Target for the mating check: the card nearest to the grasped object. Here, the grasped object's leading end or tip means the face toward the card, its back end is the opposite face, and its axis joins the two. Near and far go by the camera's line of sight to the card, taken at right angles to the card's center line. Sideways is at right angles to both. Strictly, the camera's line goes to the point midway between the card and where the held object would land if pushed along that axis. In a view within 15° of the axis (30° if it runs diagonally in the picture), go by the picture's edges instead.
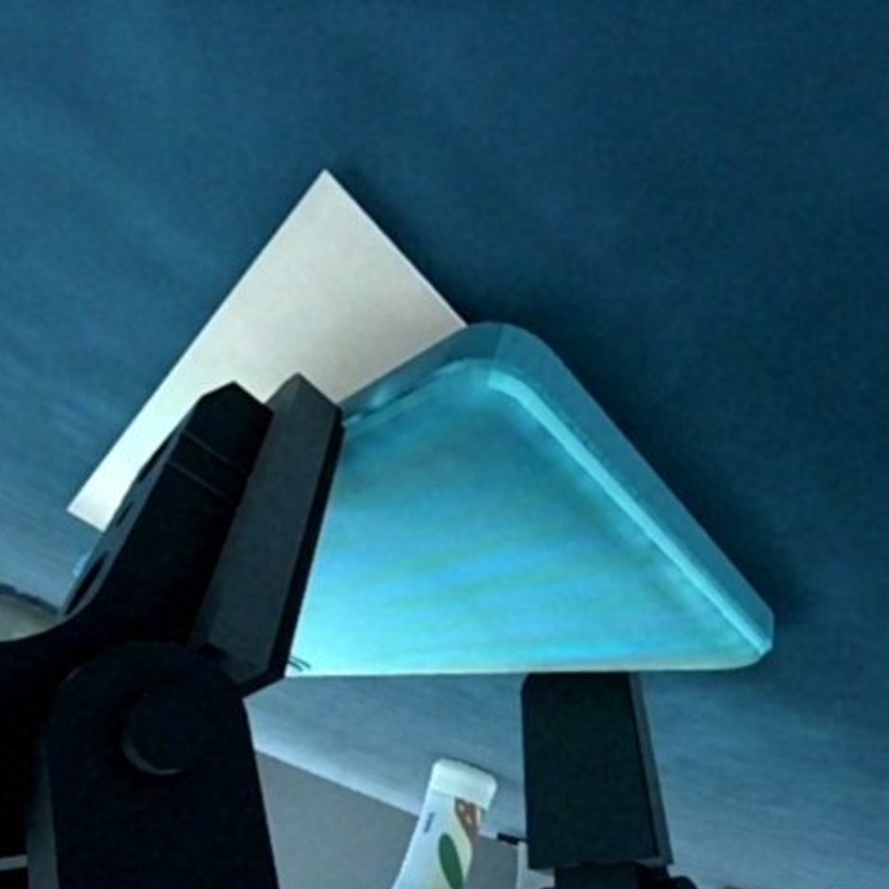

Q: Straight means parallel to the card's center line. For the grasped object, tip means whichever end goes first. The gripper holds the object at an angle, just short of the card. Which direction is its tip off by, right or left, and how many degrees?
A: Left, 3 degrees
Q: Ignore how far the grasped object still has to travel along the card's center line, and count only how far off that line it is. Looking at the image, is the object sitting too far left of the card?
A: No
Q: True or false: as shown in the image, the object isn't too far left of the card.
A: True
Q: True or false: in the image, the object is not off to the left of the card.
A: True
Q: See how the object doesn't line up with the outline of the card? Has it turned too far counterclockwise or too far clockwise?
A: clockwise
